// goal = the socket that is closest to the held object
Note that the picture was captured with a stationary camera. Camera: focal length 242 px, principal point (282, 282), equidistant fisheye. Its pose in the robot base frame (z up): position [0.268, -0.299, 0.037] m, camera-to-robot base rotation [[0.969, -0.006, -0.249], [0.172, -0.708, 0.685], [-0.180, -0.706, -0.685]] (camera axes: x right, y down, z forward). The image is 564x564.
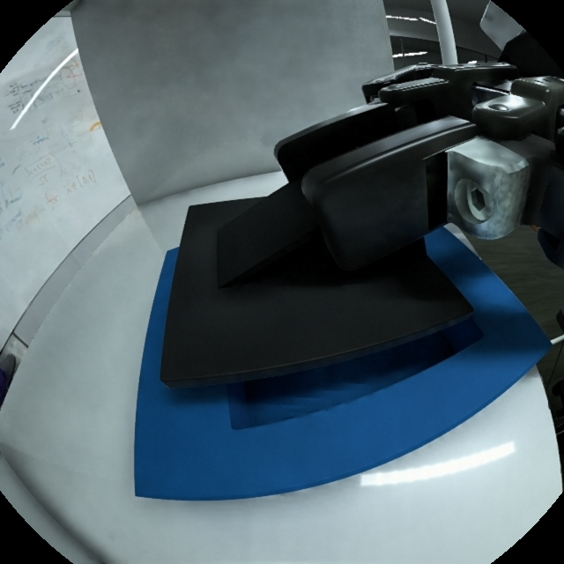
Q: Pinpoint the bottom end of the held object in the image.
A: (303, 255)

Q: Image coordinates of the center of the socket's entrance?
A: (332, 288)

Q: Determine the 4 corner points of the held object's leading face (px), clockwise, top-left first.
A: (191, 216), (358, 199), (466, 321), (168, 391)

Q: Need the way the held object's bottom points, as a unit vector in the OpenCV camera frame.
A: [0.00, 0.72, 0.69]

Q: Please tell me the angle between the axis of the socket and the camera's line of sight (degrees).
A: 43.4

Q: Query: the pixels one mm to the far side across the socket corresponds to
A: 2.4

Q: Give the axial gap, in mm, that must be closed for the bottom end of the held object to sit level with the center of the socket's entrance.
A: 13 mm

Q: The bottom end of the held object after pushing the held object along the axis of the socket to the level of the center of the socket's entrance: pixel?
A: (308, 286)

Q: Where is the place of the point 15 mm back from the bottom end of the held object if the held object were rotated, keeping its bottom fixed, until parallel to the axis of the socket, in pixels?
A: (295, 206)

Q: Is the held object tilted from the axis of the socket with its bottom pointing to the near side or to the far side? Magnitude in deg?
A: 1.0 degrees to the near side

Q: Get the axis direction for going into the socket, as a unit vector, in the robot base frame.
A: [0.00, 0.00, -1.00]

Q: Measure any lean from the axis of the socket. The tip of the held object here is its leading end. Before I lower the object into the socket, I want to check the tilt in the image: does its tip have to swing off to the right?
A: Yes

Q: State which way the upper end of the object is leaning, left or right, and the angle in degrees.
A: Right, 10.1 degrees

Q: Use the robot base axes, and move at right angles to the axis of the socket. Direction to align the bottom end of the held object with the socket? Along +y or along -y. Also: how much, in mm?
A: 1 mm -y

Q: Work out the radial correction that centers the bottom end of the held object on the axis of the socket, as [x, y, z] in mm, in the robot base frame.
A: [7.4, -0.9, 0.0]

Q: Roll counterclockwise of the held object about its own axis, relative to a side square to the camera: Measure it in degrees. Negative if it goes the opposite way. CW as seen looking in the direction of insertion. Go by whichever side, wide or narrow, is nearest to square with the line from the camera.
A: 18.1

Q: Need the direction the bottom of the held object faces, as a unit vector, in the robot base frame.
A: [-0.17, -0.04, -0.98]

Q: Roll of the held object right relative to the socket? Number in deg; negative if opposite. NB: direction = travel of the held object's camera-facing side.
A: 0.1

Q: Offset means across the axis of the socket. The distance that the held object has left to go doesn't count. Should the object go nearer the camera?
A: Yes

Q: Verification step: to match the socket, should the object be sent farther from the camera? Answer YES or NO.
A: NO

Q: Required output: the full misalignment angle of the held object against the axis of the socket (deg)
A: 10.1
